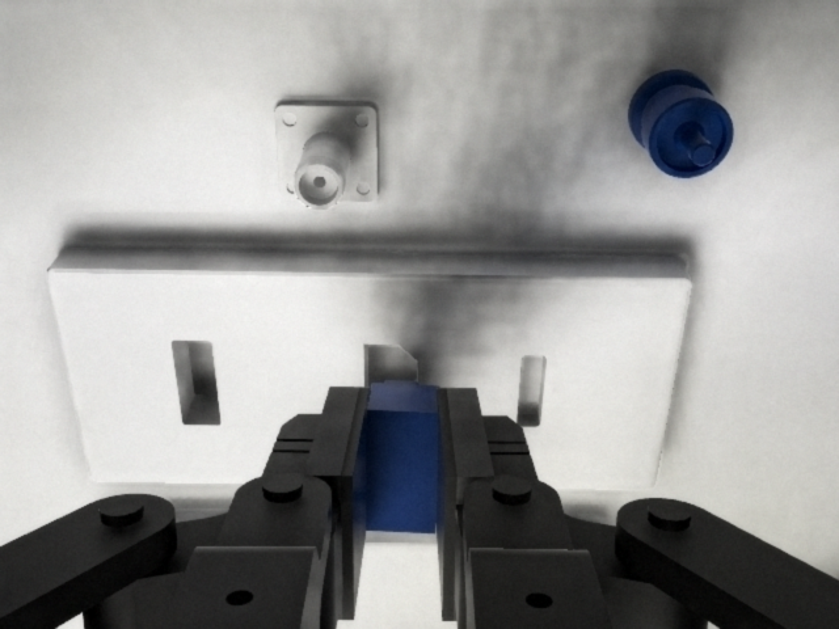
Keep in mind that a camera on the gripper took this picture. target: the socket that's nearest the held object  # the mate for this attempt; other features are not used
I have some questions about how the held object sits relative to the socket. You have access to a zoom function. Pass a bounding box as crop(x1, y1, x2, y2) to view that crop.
crop(260, 300, 580, 620)
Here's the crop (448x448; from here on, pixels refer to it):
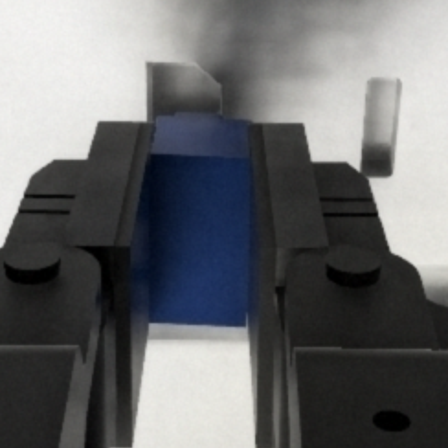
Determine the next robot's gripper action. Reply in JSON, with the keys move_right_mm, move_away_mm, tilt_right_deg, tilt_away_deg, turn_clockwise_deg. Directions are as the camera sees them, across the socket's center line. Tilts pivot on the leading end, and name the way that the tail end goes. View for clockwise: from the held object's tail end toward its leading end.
{"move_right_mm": -2.8, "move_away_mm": -5.2, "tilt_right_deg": 1, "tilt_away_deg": 19, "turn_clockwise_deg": 0}
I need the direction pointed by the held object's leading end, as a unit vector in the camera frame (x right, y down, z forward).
[0.00, -0.20, 0.98]
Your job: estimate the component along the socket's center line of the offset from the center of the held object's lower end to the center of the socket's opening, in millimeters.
4.4
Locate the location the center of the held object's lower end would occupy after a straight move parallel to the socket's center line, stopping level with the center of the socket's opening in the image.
[203, 152]
